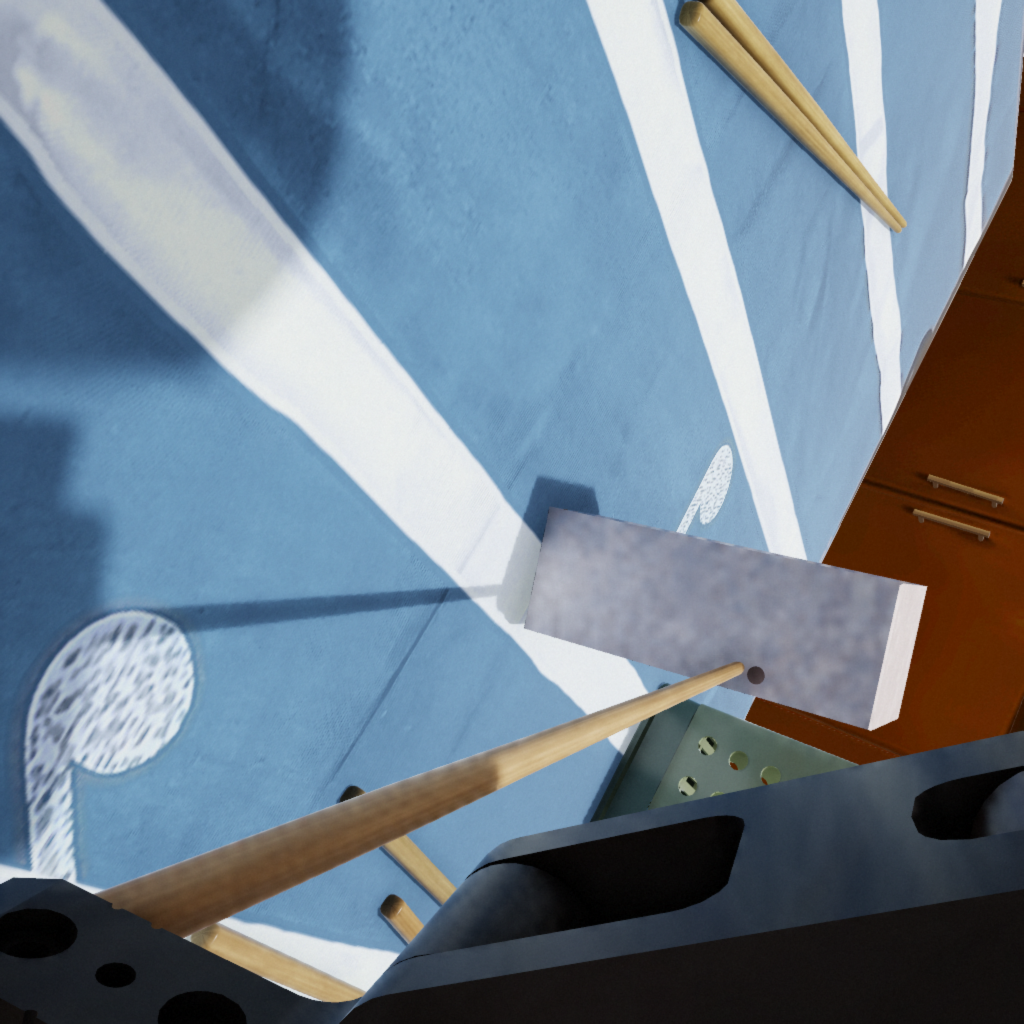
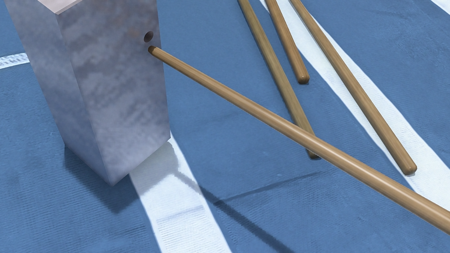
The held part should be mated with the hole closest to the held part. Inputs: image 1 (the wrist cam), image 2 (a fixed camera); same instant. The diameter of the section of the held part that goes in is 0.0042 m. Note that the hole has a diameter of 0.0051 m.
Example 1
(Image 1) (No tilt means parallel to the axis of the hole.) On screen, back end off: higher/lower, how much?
Lower, 5°
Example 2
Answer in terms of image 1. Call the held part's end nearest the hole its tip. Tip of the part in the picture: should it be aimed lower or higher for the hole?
lower
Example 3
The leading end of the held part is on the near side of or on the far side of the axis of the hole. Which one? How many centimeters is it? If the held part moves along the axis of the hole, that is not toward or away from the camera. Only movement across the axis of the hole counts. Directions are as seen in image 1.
0.4 cm to the far side
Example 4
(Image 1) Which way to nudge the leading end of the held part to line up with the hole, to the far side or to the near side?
Near side
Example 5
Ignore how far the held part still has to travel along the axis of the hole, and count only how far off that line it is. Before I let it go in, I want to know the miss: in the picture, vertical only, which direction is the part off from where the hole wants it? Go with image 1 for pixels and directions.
Up
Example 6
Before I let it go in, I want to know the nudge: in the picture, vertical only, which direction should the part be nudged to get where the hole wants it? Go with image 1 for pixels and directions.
Down
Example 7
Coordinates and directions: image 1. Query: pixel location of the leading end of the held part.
[740, 666]
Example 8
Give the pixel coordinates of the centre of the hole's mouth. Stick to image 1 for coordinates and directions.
[755, 675]
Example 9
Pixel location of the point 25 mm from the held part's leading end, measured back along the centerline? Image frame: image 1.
[710, 679]
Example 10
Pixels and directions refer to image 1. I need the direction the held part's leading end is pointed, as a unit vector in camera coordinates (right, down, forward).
[0.50, 0.00, 0.86]
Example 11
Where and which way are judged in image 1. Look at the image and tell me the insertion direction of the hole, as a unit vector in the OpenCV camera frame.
[0.51, 0.08, 0.85]
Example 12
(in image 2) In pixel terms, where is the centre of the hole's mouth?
[148, 36]
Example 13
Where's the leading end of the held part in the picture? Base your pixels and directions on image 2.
[149, 48]
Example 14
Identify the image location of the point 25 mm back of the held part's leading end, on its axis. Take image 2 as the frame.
[197, 76]
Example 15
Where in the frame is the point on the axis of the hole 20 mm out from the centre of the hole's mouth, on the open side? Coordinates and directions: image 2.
[184, 62]
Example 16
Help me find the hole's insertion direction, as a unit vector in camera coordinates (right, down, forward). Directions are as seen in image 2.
[-0.74, -0.56, 0.37]
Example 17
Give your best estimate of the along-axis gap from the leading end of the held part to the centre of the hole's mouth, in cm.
0.1
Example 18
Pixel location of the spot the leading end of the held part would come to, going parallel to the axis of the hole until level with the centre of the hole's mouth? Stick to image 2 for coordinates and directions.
[147, 46]
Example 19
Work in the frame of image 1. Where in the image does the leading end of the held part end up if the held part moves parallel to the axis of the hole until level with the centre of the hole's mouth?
[741, 666]
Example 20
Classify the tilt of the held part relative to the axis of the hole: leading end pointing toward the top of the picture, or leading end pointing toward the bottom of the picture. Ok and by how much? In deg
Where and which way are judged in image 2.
5 degrees down
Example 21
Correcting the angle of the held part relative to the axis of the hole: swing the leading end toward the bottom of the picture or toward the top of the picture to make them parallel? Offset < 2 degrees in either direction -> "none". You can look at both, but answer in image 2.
Up
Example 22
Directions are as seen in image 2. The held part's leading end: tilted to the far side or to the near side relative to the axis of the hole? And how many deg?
1 degree to the near side
